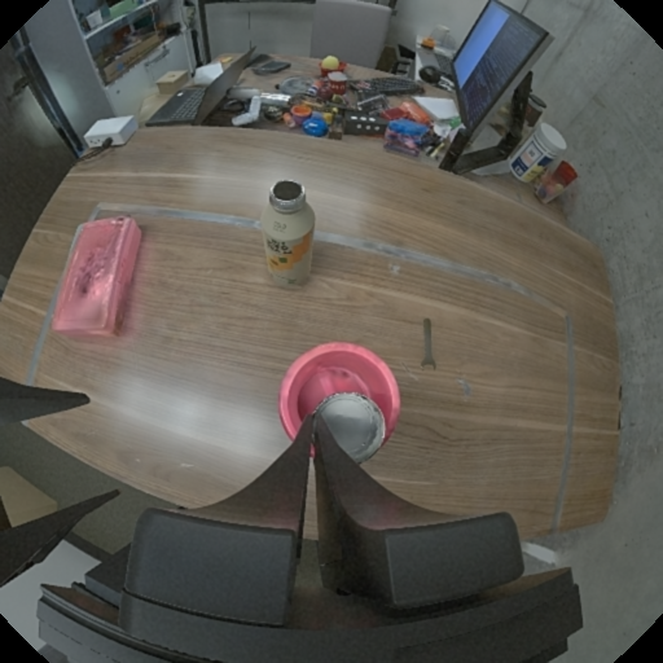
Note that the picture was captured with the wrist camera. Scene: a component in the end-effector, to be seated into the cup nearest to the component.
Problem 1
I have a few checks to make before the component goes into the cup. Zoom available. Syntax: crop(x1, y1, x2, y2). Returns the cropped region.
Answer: crop(190, 280, 440, 530)
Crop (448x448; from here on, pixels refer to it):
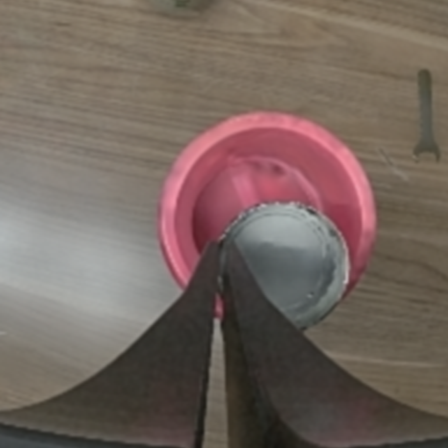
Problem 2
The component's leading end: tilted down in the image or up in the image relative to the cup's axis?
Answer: up
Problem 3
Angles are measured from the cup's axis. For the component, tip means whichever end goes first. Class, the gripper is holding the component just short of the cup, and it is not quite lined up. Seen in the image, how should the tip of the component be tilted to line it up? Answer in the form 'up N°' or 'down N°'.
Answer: down 6°
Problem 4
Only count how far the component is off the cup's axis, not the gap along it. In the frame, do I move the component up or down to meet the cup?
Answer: up
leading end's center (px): (276,261)
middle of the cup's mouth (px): (270,220)
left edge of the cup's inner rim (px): (174,218)
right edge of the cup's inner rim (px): (362,218)
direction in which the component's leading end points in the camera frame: [-0.09, 0.16, 0.98]
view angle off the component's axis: 11°
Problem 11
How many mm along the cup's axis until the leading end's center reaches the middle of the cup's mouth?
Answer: Can't tell exactly when looking along the axis: roughly 0 to 12 mm. A look from the side would help.
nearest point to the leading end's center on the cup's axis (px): (273,219)
